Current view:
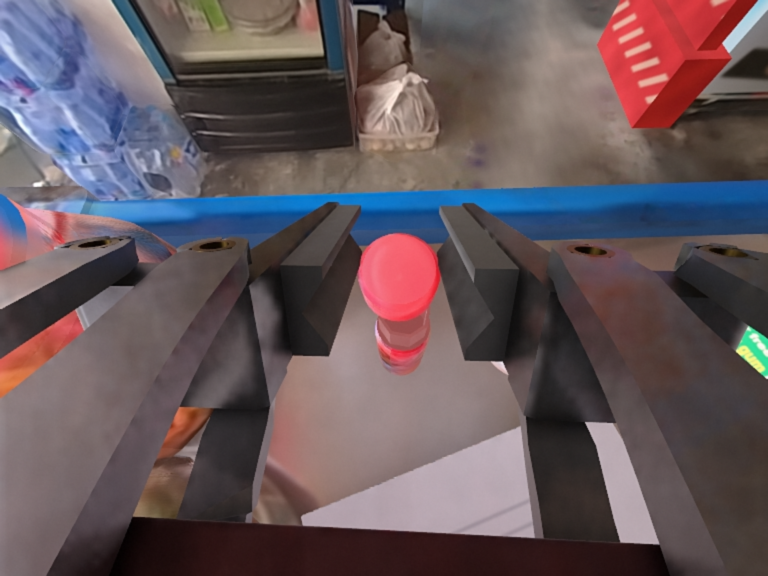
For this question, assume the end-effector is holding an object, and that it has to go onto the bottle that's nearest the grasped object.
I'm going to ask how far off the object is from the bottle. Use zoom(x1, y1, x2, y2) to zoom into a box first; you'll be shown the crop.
zoom(340, 230, 470, 360)
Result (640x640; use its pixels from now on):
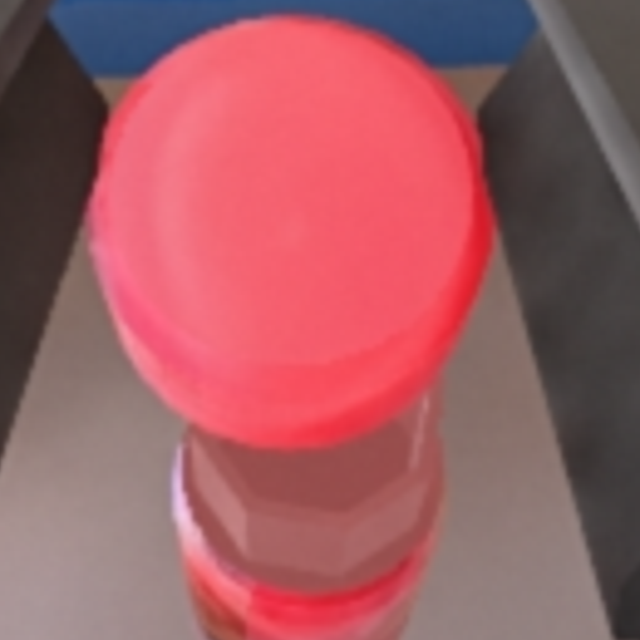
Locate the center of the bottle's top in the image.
[318, 404]
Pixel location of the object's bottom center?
[288, 271]
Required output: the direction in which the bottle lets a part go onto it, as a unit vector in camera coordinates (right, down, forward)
[0.02, 0.40, 0.92]
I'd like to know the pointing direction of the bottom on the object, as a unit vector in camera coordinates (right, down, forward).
[0.03, 0.28, 0.96]
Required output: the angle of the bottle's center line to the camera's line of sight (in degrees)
19
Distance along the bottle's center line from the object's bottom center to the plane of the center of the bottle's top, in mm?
21.0 mm
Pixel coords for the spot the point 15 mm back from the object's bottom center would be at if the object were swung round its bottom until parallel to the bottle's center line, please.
[292, 186]
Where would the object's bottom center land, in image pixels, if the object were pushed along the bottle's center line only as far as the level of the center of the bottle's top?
[284, 364]
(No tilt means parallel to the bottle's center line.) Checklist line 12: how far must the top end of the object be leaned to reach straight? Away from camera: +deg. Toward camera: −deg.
7°
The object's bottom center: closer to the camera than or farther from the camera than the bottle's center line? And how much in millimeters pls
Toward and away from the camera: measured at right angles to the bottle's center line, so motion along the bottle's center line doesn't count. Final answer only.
3.7 mm farther
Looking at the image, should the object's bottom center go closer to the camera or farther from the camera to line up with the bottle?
closer
